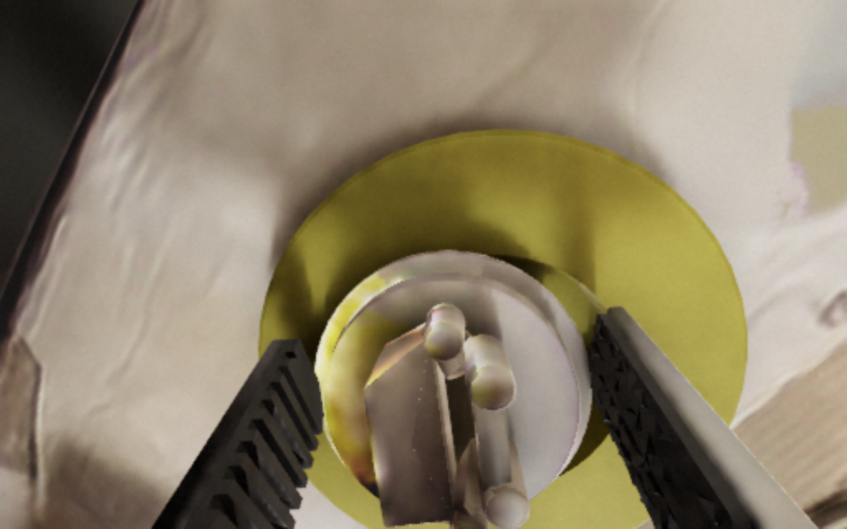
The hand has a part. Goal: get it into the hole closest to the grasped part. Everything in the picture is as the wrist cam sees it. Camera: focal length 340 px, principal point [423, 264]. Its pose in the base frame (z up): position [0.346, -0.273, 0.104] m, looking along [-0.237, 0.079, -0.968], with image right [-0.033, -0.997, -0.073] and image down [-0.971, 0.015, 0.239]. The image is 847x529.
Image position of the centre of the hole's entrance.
[489, 383]

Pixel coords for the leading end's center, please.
[448, 382]

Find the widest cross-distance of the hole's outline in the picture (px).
269 px

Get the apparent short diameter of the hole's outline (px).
236 px

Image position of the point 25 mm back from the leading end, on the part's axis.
[446, 442]

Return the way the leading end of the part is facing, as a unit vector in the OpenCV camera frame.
[0.09, -0.10, 0.99]

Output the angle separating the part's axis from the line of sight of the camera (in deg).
25°

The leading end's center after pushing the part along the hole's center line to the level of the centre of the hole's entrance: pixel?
[448, 371]

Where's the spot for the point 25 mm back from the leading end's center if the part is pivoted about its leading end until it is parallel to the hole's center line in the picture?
[448, 460]

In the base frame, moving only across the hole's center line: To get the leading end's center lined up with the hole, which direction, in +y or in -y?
-y

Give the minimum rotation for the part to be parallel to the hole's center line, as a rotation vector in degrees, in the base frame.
[1, -8, 0]

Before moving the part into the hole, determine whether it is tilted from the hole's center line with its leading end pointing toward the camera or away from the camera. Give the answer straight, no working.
away

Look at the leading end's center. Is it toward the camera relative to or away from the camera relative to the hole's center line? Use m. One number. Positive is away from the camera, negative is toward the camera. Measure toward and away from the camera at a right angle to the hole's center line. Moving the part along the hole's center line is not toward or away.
-0.0047

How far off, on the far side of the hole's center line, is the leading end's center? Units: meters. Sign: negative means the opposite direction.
-0.0047
